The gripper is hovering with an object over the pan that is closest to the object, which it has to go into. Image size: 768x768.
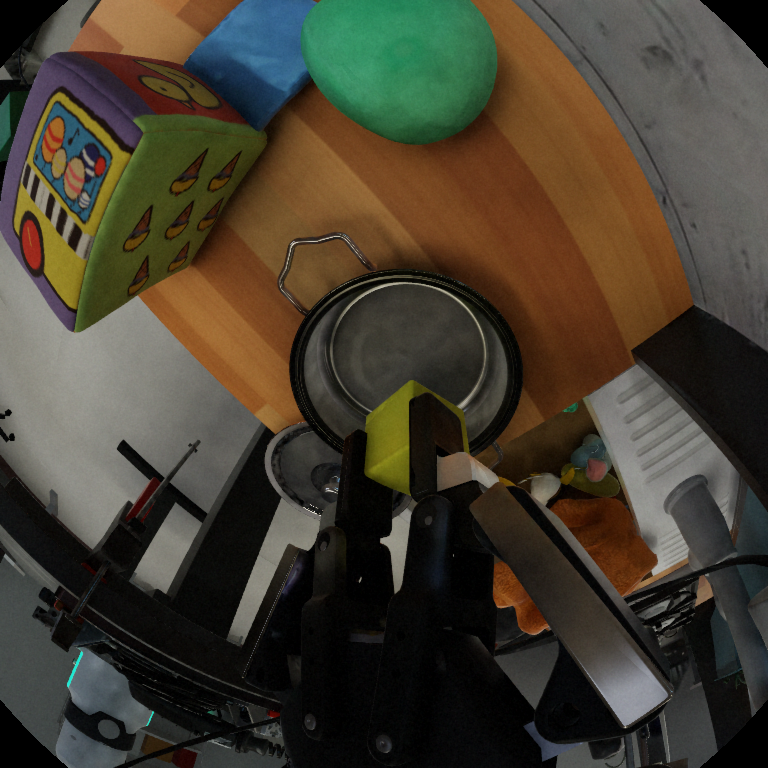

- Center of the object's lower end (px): (414, 412)
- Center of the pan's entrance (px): (404, 389)
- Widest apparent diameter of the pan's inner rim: 226 px
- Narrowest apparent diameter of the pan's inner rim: 196 px
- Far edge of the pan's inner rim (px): (397, 470)
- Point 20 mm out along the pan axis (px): (400, 417)
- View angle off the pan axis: 31.9 deg
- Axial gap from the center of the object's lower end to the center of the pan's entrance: 8 mm
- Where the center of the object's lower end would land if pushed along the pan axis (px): (415, 402)
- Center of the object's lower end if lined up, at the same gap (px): (402, 399)
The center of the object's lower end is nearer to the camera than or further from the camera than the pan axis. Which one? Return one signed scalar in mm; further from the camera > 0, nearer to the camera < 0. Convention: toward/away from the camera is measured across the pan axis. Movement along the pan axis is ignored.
6
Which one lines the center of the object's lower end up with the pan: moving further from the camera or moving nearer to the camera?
Nearer
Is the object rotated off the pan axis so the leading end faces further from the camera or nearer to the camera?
Nearer
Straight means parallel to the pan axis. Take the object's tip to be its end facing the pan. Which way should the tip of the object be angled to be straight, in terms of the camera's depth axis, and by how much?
Away from the camera, 14.6°
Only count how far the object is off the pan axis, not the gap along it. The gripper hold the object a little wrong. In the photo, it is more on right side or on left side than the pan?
Right side
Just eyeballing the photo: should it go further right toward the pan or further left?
It should go further left.
